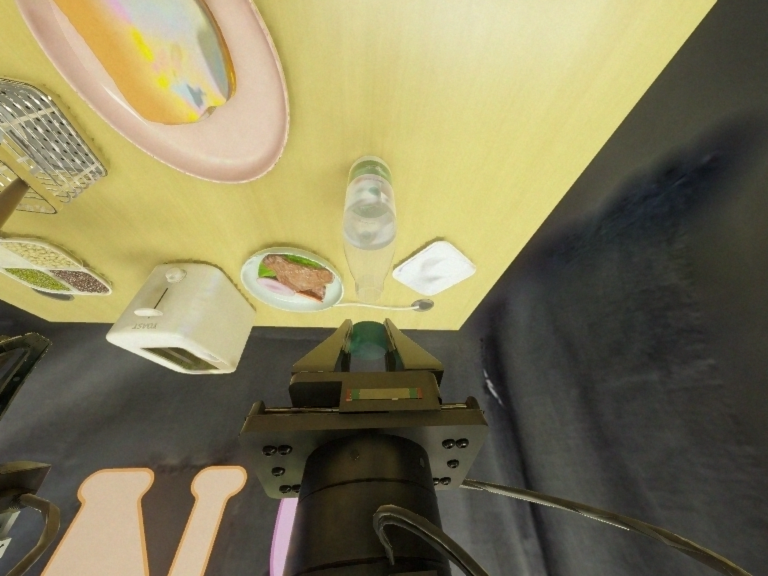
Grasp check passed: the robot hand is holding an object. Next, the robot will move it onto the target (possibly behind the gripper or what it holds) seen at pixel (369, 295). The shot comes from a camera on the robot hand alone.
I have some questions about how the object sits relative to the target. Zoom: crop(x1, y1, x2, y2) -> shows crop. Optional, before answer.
crop(330, 230, 450, 350)
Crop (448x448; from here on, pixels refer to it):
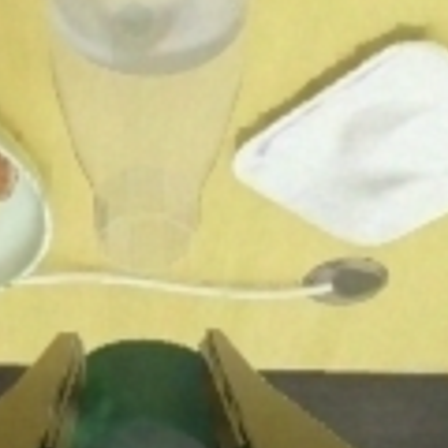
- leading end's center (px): [144, 378]
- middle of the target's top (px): [146, 244]
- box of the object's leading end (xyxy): [72, 338, 216, 413]
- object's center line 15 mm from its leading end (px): [142, 441]
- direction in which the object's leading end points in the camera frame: [-0.02, -0.75, 0.66]
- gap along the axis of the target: 32 mm
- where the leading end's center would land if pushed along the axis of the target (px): [145, 257]
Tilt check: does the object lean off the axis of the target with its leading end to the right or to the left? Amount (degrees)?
right, 1°
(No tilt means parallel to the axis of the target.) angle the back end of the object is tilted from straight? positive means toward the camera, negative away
+4°
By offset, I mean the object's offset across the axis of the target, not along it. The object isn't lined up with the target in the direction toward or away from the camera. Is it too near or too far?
Too far
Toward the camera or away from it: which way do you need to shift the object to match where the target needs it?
Toward
